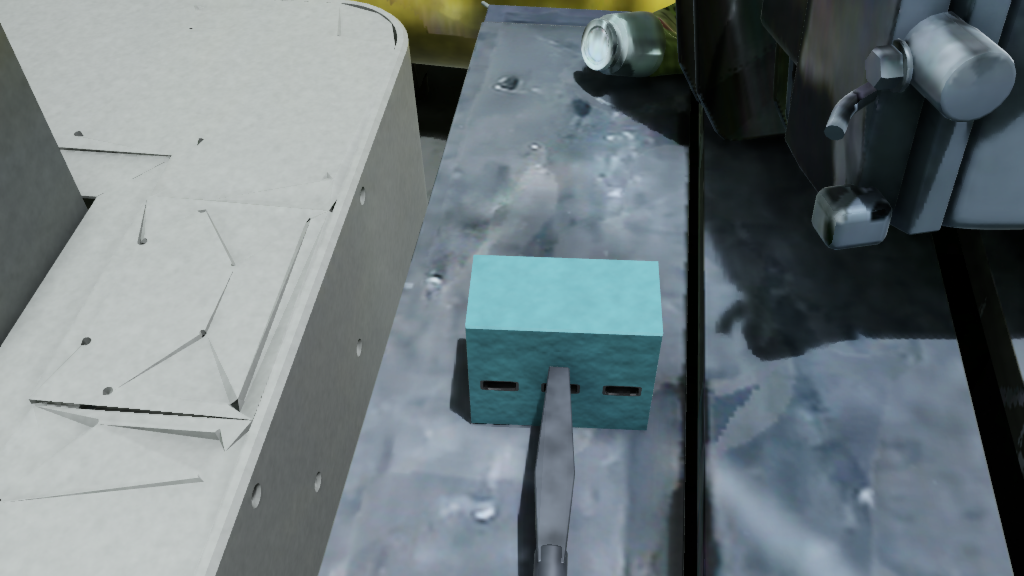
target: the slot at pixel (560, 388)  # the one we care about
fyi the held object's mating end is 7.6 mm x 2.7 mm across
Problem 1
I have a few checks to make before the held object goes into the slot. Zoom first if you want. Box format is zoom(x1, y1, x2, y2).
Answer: zoom(490, 310, 640, 460)
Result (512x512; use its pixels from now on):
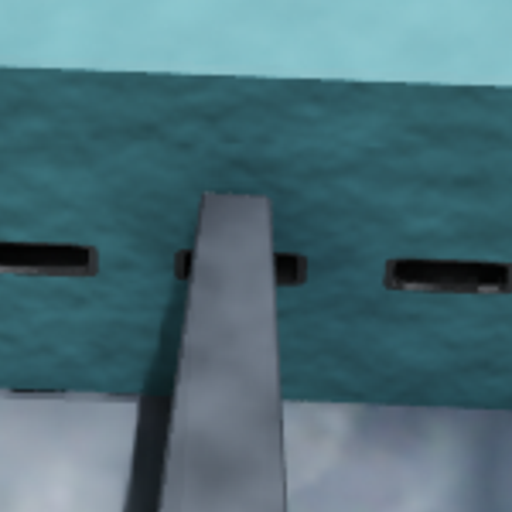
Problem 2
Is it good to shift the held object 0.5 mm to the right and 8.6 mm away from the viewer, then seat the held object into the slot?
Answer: Yes. It's already straight, so go ahead.
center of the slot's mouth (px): (240, 267)
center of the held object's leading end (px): (235, 196)
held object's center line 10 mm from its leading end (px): (231, 311)
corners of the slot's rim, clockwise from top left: (184, 250), (298, 255), (296, 284), (183, 279)
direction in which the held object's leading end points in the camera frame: [0.07, -0.74, 0.67]
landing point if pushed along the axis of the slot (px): (235, 193)
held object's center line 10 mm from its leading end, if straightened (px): (232, 309)
